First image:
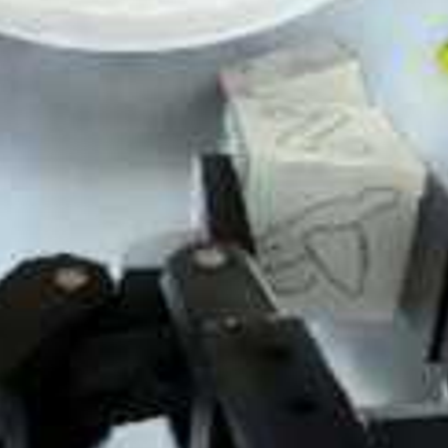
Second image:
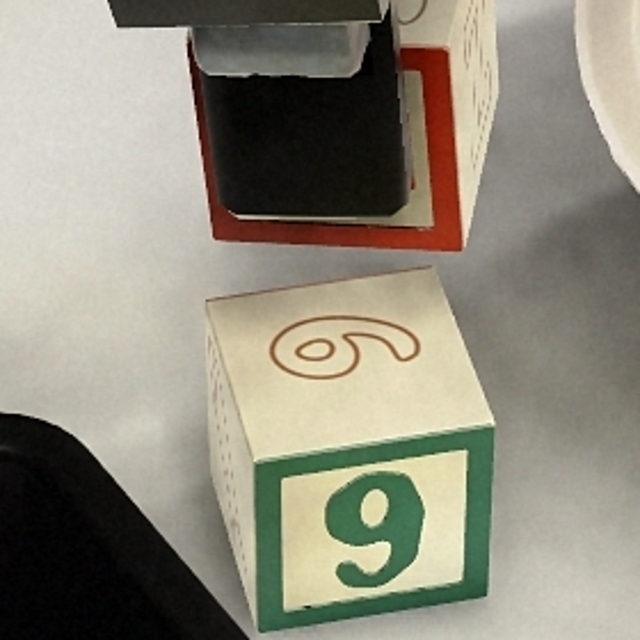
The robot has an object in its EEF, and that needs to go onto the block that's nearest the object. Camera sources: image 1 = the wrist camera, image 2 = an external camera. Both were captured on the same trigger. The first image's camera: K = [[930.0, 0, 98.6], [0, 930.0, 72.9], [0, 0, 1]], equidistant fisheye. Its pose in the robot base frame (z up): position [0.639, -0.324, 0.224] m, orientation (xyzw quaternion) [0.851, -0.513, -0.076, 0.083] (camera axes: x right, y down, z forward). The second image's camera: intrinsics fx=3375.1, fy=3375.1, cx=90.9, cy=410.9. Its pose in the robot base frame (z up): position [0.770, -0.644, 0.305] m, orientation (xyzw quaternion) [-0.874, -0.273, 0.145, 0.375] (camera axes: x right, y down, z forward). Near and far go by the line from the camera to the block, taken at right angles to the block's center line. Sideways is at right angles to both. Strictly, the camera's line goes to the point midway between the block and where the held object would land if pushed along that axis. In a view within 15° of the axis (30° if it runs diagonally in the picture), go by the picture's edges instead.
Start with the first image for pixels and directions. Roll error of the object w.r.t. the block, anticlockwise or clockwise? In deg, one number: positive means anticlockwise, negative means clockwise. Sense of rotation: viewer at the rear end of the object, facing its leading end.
-22
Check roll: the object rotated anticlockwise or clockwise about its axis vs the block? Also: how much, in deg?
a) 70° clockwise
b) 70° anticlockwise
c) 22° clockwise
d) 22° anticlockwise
c
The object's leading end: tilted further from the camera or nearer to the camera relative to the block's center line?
nearer
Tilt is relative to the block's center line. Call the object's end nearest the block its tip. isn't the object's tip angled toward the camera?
yes
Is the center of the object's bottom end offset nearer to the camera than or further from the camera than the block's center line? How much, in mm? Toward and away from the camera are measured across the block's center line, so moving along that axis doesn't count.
4.3 mm nearer
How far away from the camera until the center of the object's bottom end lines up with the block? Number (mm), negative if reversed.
4.3
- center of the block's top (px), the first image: (310, 141)
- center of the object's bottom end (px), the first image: (295, 174)
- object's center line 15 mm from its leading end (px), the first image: (310, 207)
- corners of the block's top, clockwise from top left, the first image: (225, 99), (360, 56), (391, 181), (261, 222)
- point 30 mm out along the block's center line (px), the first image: (337, 187)
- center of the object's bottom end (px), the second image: (358, 163)
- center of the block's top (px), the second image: (346, 359)
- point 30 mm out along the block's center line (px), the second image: (347, 166)
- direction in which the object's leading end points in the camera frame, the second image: [0.13, 0.72, 0.68]
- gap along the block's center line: 24.7 mm
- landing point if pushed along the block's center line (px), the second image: (357, 320)
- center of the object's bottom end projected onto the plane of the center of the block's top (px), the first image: (278, 138)
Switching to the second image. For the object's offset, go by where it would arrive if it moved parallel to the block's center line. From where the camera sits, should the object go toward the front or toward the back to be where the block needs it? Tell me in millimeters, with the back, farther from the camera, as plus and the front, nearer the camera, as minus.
-7.2 mm
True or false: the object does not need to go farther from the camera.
True
